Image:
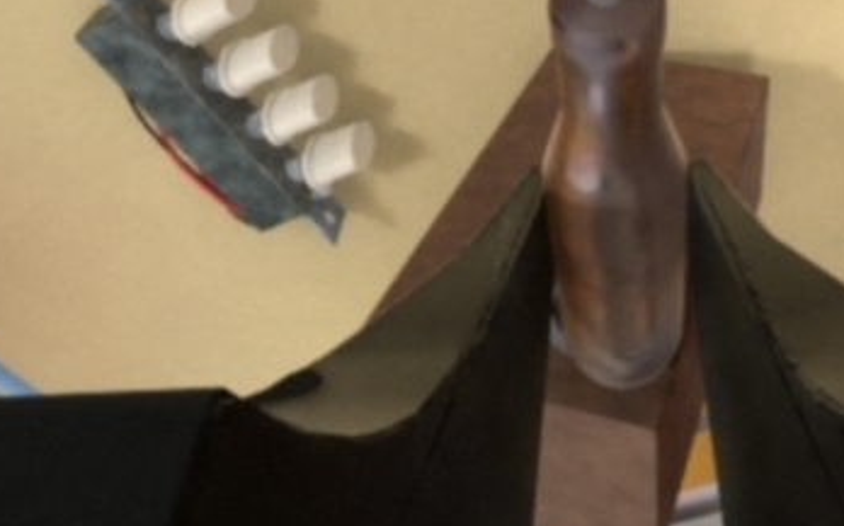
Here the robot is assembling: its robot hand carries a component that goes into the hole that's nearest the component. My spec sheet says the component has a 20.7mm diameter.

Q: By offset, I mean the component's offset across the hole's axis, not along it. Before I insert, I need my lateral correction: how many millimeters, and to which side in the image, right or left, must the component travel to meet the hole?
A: 2.4 mm, left
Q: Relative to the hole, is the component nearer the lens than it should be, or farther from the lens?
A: Nearer
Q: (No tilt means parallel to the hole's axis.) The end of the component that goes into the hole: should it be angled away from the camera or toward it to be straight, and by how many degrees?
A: Toward the camera, 11°
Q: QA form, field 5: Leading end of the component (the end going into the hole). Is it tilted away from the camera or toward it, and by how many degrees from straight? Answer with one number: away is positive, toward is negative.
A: 11°
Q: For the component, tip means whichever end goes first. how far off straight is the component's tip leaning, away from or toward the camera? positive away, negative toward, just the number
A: +11°
